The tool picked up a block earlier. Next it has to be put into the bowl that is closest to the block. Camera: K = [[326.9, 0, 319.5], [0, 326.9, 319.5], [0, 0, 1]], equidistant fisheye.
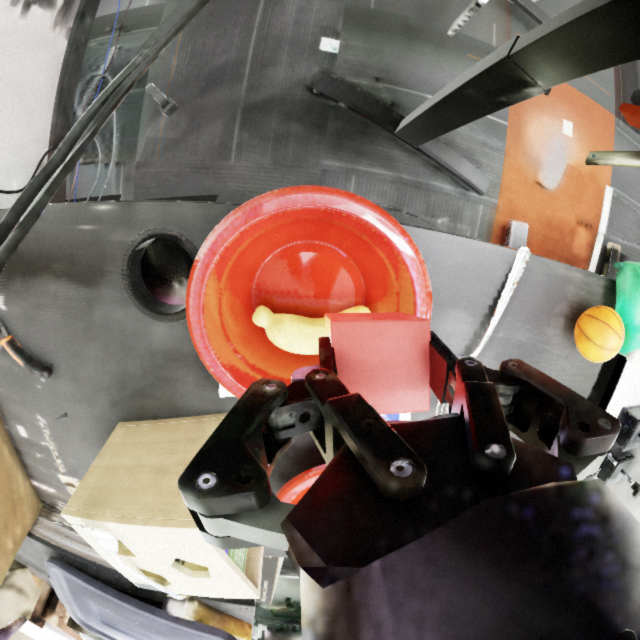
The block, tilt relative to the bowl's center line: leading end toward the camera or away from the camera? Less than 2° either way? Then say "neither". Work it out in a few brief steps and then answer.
If it were straight, the block would be seen about 29° from end-on
It's seen about 15° from end-on
Its tail end leans 29 - 15 = 14° toward the camera, so its leading end points away from the camera
Answer: away

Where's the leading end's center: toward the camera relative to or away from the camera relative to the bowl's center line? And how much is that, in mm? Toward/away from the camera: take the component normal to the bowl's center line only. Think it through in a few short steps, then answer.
Leading end at [365, 350], bowl at [309, 320]
Gap along the axis ≈ 29.7 mm
Pushed straight in, it lands at [358, 331]
Its miss has a component of 21.2 px away from the camera
Scale that way ≈ 1.34 px/mm
Offset = 21.2 / 1.34 = 15.8 mm
Answer: away, 15.8 mm

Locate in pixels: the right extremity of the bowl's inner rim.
[414, 296]

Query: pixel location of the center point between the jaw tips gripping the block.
[375, 348]

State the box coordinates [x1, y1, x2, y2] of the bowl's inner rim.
[203, 209, 413, 408]

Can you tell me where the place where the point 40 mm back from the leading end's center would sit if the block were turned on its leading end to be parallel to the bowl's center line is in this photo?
[379, 385]
